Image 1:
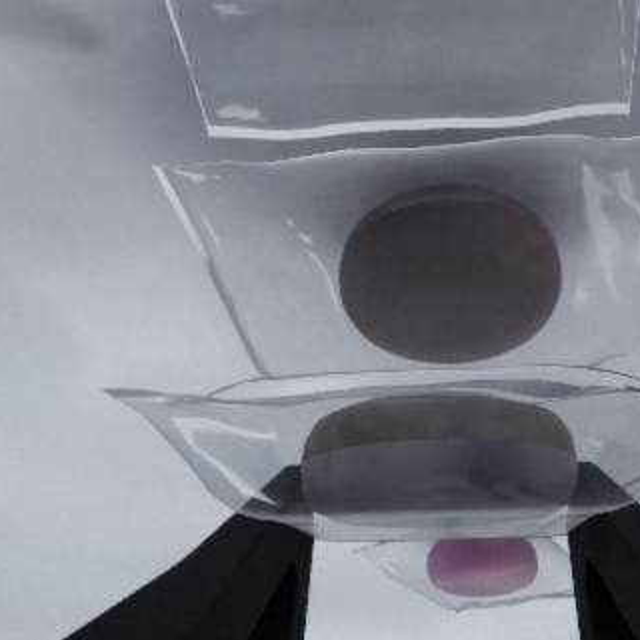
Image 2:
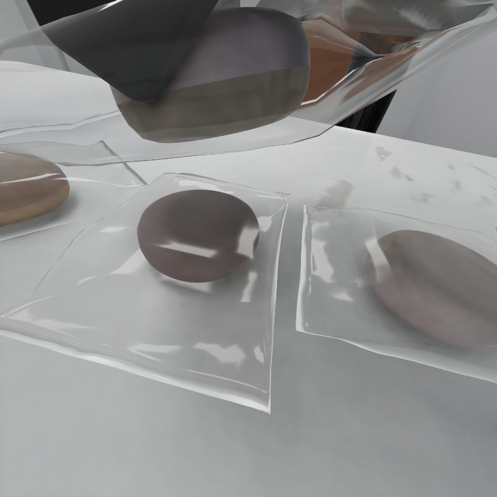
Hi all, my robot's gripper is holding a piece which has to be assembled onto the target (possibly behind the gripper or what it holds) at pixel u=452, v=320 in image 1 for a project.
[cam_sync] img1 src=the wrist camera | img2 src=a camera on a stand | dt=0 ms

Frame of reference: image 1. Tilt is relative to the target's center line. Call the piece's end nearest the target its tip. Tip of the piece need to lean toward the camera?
No
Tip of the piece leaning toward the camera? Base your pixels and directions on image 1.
Yes
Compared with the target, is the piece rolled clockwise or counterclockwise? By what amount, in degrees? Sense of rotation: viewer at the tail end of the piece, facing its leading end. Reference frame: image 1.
Clockwise, 2 degrees
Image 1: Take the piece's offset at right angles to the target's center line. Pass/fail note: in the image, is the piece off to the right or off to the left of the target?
Off to the left
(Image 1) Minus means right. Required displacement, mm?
-3 mm
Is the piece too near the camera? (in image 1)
Yes
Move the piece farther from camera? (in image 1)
Yes
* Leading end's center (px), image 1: (437, 410)
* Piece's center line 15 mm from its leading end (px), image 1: (439, 506)
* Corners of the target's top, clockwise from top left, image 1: (289, 231), (601, 212), (573, 385), (345, 397)
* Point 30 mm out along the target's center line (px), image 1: (458, 472)
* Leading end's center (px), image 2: (221, 134)
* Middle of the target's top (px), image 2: (201, 208)
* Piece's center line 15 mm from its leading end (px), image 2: (204, 52)
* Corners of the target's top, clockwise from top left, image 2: (69, 235), (167, 168), (281, 191), (263, 283)
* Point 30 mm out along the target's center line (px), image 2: (192, 91)
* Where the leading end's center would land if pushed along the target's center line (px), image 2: (221, 207)
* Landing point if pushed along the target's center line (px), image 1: (434, 300)
